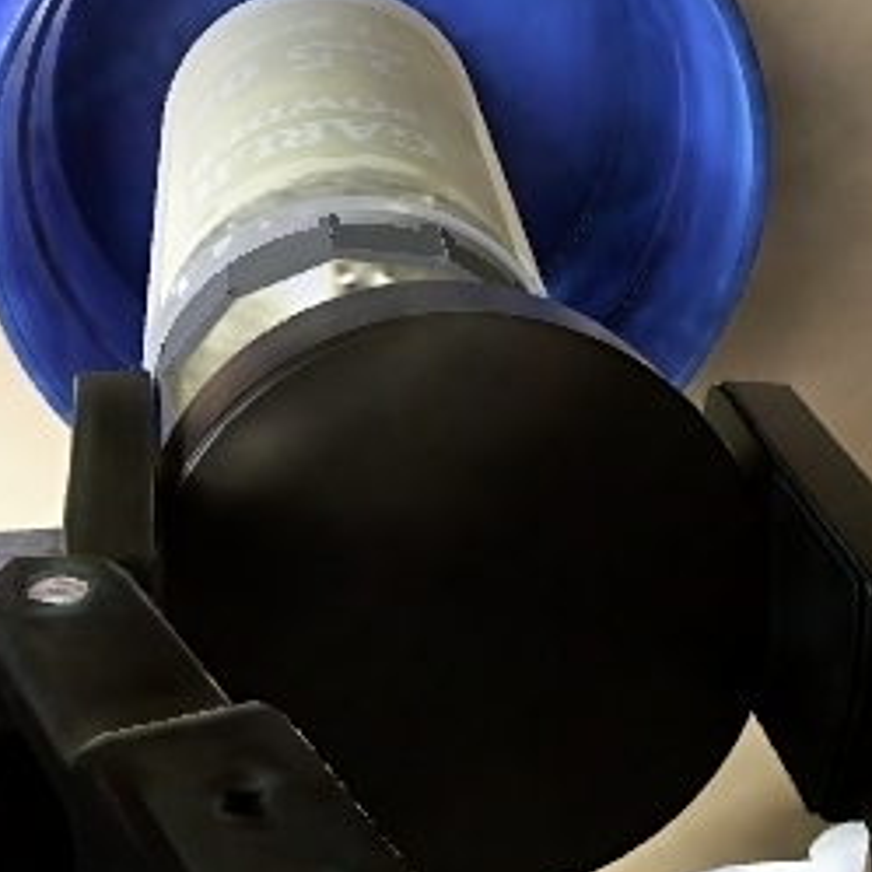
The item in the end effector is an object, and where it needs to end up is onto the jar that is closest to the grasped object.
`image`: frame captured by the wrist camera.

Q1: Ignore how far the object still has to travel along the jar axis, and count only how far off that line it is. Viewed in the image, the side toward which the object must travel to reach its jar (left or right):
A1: Left
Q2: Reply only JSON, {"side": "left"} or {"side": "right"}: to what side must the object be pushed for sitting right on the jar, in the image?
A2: {"side": "left"}
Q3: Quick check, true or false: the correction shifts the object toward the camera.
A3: False
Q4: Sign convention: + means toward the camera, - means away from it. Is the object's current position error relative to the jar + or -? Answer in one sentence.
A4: The error is +.
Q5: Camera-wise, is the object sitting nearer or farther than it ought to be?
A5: nearer
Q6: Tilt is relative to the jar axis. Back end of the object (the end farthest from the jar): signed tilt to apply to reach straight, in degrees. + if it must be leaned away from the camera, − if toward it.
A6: 11°
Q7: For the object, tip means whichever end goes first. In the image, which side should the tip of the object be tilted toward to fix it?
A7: Right
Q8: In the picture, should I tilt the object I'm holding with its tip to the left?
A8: No
